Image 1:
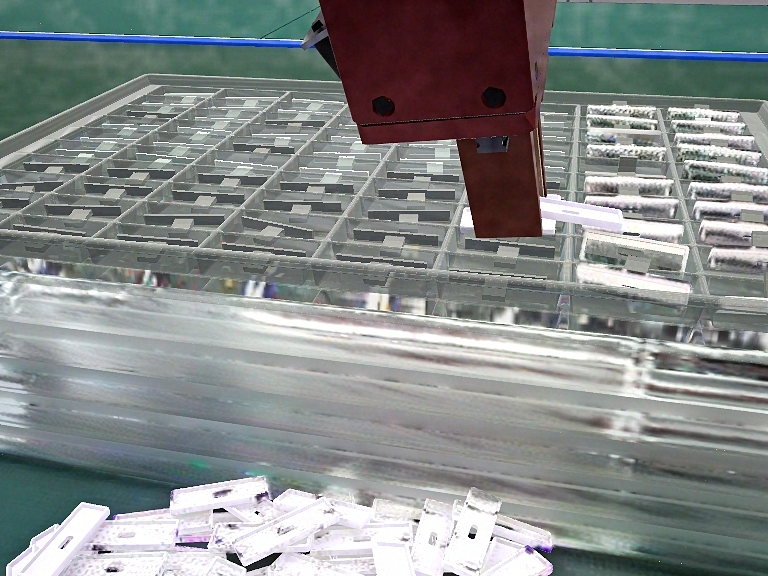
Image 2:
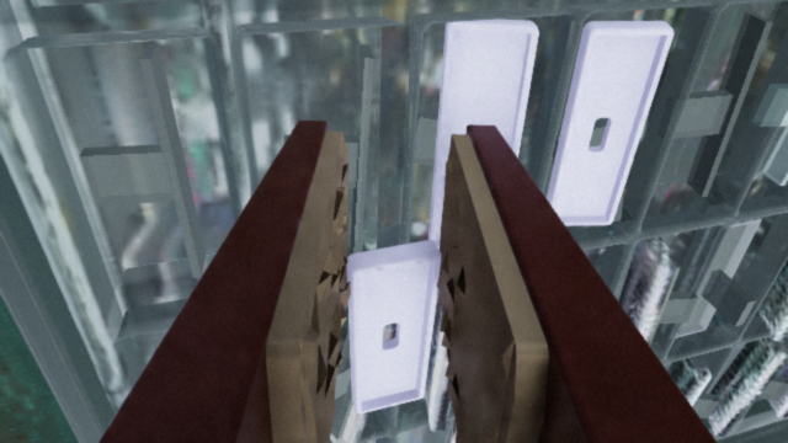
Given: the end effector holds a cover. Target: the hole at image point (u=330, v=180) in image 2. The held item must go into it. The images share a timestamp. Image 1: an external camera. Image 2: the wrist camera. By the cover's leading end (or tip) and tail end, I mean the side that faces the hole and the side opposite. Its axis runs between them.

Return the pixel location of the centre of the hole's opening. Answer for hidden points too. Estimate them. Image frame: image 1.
(507, 243)

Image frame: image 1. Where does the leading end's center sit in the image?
(569, 216)

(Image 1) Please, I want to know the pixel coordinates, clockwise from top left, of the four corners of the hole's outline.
(455, 227), (566, 236), (564, 260), (446, 250)

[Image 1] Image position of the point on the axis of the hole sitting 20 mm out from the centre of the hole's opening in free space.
(510, 191)

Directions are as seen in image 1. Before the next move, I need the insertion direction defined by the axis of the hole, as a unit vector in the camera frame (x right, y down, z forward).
[0.01, 0.88, 0.47]

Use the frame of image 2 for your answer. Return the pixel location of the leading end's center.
(388, 328)

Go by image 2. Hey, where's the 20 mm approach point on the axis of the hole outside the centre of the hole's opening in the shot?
(368, 274)

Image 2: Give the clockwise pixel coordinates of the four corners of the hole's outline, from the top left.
(230, 36), (410, 24), (397, 277), (267, 301)

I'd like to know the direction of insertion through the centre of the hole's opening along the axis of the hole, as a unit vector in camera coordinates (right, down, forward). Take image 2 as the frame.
[-0.30, -0.58, 0.76]

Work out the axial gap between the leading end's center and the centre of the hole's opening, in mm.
9.9

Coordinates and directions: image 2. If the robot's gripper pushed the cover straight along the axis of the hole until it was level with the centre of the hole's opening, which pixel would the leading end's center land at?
(370, 284)

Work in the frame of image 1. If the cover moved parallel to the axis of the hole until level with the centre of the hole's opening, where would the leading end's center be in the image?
(566, 241)

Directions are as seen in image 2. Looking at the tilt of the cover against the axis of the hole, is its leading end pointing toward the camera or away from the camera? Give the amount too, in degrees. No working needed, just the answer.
6 degrees toward

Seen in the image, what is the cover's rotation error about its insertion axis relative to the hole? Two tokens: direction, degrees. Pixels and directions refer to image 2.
anticlockwise 2

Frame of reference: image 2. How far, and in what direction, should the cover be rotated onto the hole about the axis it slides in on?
2 degrees clockwise

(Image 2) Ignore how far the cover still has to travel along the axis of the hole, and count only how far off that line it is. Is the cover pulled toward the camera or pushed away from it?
pushed

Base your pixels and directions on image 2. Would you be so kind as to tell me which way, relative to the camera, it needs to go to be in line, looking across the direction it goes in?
Toward the camera

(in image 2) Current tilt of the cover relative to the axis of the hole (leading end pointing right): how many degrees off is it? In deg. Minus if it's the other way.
3

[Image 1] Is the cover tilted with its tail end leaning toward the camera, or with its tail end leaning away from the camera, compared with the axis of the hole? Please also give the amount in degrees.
1 degree toward

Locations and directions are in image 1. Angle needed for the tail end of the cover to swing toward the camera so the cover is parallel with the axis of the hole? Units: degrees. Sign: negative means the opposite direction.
-1
